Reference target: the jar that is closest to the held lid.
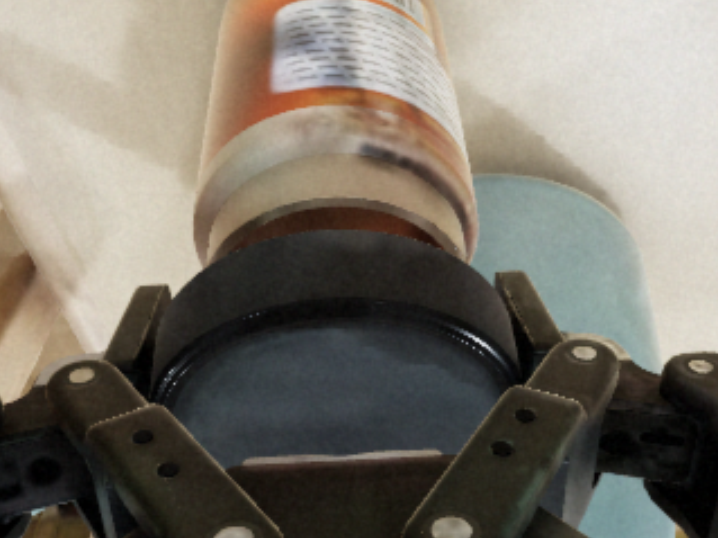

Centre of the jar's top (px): (338, 299)
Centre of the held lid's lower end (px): (337, 359)
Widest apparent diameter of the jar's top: 269 px
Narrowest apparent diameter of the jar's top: 183 px
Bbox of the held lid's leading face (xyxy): [156, 228, 510, 453]
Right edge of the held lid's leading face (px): (510, 352)
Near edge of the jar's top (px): (336, 195)
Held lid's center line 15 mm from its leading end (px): (339, 418)
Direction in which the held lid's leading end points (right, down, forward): [-0.07, -0.76, 0.64]
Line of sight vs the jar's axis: 47°
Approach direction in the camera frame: [-0.05, -0.76, 0.65]
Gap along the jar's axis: 31 mm
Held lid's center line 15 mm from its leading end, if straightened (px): (338, 418)
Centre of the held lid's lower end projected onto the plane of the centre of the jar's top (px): (334, 256)

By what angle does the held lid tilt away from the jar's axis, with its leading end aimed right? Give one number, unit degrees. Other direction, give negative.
-1

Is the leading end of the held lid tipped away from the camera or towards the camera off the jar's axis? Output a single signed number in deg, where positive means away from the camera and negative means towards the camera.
0

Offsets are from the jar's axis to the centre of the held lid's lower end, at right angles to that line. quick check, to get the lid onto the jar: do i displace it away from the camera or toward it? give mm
away from the camera, 15 mm

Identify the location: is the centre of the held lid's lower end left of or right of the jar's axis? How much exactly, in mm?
Left, 1 mm
